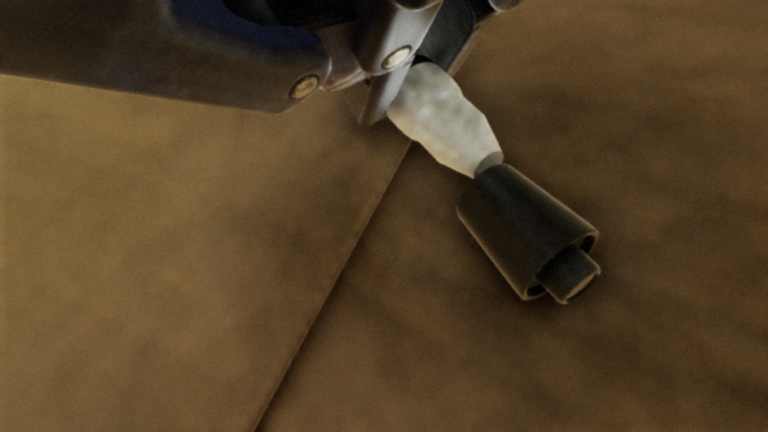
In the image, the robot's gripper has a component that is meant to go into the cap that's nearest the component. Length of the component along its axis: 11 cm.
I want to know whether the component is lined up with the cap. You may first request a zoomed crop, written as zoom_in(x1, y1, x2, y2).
zoom_in(360, 30, 560, 230)
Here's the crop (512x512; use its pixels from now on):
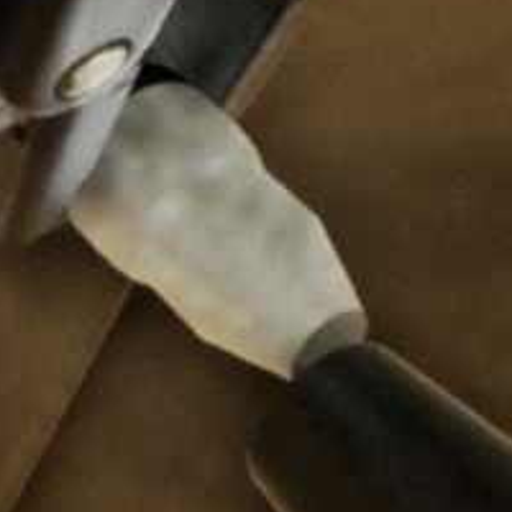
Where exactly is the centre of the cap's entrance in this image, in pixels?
(319, 415)
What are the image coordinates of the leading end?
(329, 348)
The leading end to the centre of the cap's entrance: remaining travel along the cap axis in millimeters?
3.2 mm
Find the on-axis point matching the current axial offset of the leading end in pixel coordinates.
(295, 391)
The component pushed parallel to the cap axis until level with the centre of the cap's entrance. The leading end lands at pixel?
(354, 371)
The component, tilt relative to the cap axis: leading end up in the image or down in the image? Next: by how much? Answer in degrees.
Down, 1.1 degrees
